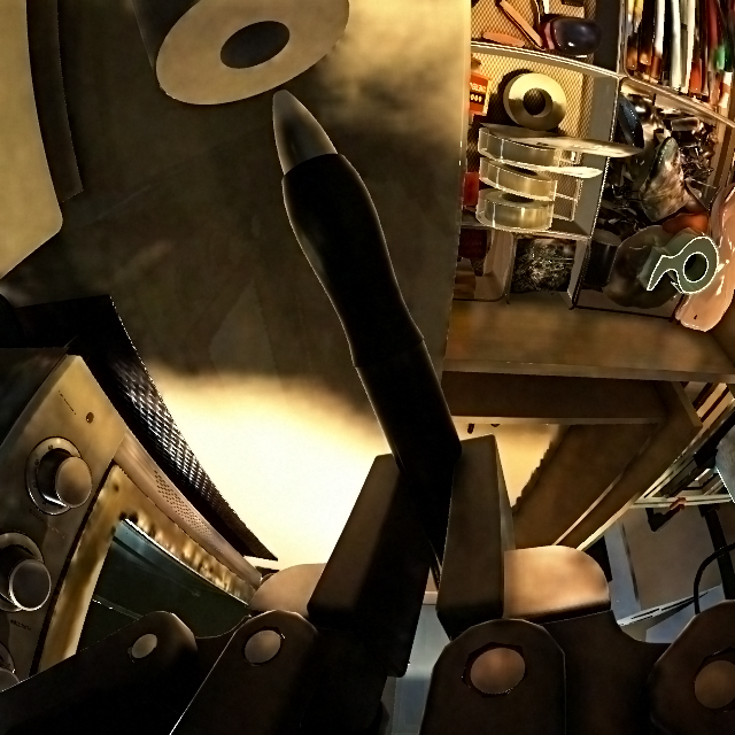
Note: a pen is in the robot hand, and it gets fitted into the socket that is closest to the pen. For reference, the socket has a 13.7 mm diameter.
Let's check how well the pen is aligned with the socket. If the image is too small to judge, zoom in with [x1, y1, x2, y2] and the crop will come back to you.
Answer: [80, 0, 500, 420]
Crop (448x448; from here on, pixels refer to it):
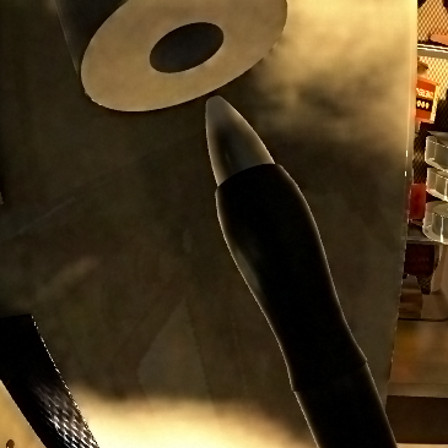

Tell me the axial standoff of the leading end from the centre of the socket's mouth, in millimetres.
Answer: 14.4 mm

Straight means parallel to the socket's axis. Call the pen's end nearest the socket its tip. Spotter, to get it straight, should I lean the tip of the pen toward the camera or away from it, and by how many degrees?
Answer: Toward the camera, 3°

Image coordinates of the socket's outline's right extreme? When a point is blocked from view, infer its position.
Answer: (223,32)

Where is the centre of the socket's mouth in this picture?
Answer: (186,48)

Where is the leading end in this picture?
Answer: (213,99)

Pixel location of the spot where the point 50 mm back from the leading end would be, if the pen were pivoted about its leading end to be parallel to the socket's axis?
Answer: (341,378)

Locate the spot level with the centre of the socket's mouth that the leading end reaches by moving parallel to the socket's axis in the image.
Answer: (184,42)

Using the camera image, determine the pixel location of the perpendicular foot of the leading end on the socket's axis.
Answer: (215,105)

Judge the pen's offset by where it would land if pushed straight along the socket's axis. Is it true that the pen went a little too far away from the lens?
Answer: No

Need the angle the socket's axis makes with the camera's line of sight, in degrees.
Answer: 52°

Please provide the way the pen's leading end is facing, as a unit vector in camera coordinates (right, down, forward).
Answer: [-0.37, -0.91, -0.20]

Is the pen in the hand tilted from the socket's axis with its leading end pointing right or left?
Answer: Right
